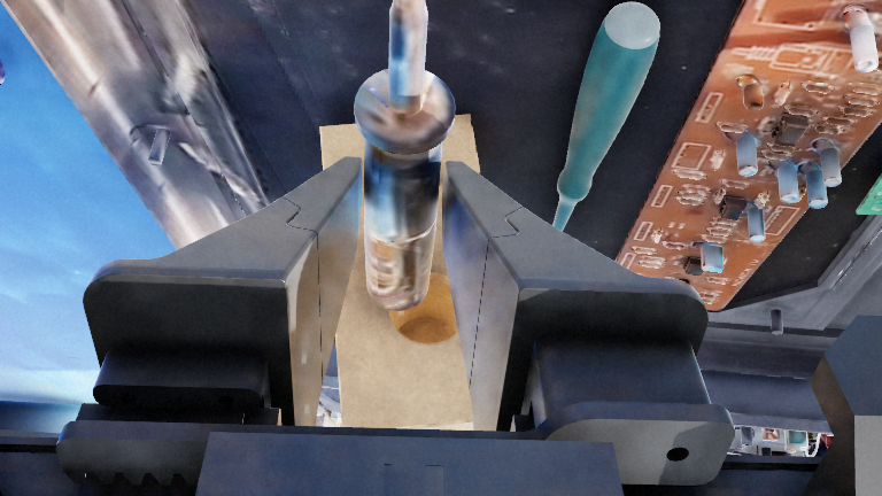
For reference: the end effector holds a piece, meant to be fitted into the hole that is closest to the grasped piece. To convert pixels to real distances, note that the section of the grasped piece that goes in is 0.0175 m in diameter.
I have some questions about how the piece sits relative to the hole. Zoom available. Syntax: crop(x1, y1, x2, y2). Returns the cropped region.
crop(300, 160, 520, 380)
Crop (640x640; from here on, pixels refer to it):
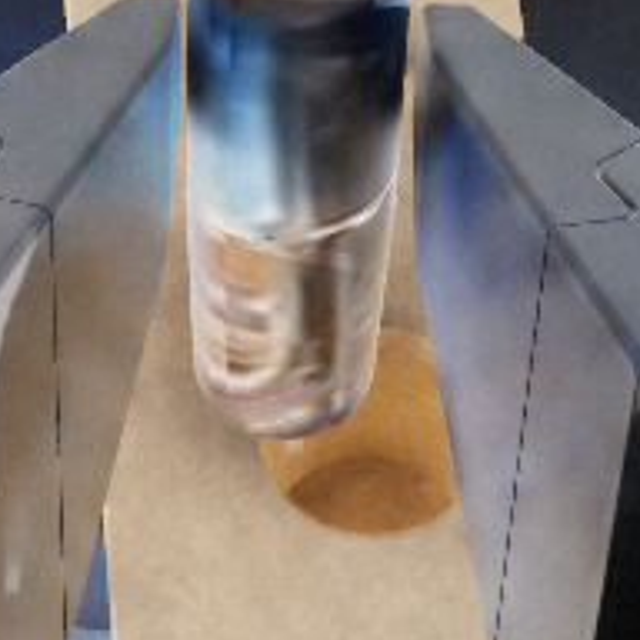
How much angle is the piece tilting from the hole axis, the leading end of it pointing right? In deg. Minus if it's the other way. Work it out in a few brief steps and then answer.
Leading end at (284, 363)
50 mm back along its center line: (295, 85)
If it were straight, that would be at (275, 89)
The difference has a component of 19.8 px right
At about 12.87 px/mm, that's 19.8 / 12.87 = 1.5 mm
Its tail end leans asin(1.5 / 50) = 2° that way, so its leading end points left
=> -2
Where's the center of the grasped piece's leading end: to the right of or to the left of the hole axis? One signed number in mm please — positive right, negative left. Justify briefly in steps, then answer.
Leading end at (284, 363), hole at (372, 428)
Gap along the axis ≈ 1.6 mm
Pushed straight in, it lands at (284, 371)
Its miss has a component of 87.9 px left
Scale that way ≈ 10.48 px/mm
Offset = 87.9 / 10.48 = 8.4 mm
=> -8.4
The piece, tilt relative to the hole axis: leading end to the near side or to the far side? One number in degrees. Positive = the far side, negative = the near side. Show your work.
If it were straight, the piece would be seen about 25° from end-on
It's seen about 26° from end-on
Its tail end leans 26 - 25 = 1° to the far side, so its leading end points to the near side
=> -1
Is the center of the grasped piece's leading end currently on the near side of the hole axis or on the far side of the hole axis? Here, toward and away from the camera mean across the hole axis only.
far side
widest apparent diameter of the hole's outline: 228 px
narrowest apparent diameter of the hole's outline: 208 px
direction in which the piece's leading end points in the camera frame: [-0.06, 0.47, 0.88]
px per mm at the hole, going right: 10.5
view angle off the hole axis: 24 degrees
